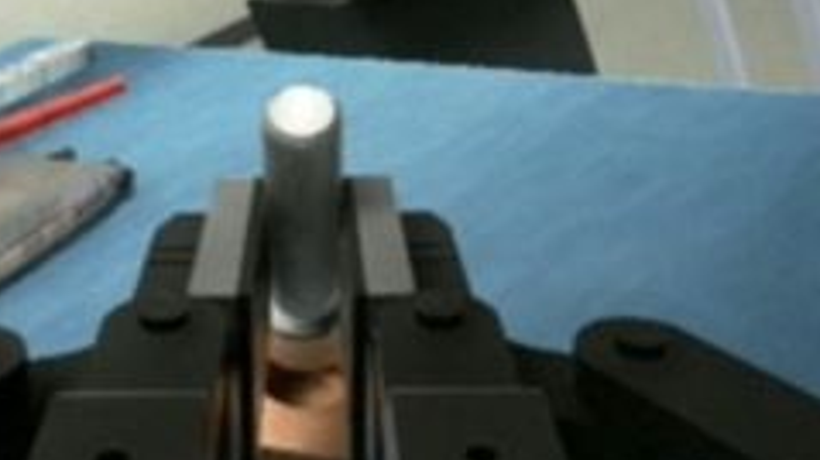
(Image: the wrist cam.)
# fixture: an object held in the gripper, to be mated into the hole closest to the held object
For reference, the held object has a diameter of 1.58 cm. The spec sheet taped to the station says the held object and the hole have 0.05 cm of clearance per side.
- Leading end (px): [306, 326]
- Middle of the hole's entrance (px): [306, 363]
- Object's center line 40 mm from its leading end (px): [302, 160]
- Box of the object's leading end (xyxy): [252, 281, 359, 374]
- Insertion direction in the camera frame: [-0.01, 0.80, 0.61]
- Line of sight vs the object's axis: 31°
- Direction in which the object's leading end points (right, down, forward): [0.00, 0.65, 0.76]
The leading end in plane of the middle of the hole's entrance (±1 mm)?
No
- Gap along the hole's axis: 6.1 mm
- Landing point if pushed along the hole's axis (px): [306, 354]
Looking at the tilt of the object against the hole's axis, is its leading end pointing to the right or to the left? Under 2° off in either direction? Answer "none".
none
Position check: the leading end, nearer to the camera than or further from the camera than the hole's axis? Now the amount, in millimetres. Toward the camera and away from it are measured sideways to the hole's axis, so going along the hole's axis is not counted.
Further, 1.9 mm
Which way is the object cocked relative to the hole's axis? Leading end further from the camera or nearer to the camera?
Further
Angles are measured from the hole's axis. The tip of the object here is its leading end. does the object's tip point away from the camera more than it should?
yes
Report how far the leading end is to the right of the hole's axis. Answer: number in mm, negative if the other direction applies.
-0.1
